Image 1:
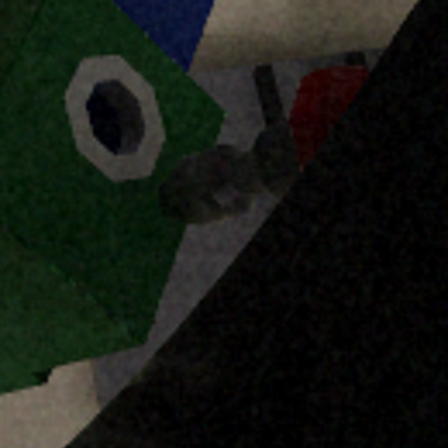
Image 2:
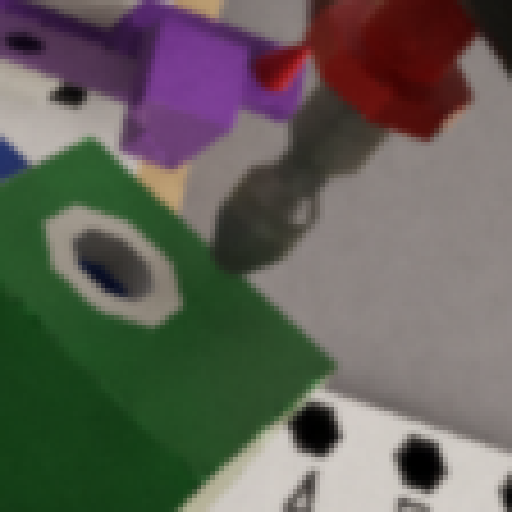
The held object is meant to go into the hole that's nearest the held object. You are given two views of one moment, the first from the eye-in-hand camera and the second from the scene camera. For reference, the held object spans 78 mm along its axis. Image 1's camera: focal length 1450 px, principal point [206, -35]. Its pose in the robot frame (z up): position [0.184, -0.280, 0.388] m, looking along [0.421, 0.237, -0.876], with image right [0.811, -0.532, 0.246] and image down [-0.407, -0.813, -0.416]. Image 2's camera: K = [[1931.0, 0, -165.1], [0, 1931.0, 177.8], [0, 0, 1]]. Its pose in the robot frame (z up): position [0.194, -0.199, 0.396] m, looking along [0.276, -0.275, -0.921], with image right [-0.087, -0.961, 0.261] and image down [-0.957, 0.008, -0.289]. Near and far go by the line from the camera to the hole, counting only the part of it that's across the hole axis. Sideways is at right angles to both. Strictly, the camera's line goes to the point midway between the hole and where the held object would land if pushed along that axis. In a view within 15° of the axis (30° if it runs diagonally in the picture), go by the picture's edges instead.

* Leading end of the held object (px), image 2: [226, 262]
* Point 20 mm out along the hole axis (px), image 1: [288, 49]
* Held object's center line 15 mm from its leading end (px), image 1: [302, 155]
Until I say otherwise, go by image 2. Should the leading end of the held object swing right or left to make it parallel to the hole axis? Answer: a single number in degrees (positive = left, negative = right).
0
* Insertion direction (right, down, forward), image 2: [-0.43, 0.69, 0.59]
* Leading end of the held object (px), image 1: [168, 200]
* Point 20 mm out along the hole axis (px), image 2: [267, 68]
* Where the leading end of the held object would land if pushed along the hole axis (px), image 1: [144, 208]
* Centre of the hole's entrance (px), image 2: [112, 265]
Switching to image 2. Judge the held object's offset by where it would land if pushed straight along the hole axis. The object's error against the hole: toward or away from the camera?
Away
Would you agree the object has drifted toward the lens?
No
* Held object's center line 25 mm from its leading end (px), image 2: [433, 12]
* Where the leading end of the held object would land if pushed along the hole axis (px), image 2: [204, 289]
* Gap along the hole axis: 3 mm
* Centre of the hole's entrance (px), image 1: [115, 117]
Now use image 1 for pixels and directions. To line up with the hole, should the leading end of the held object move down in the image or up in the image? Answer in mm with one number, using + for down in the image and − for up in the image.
-8
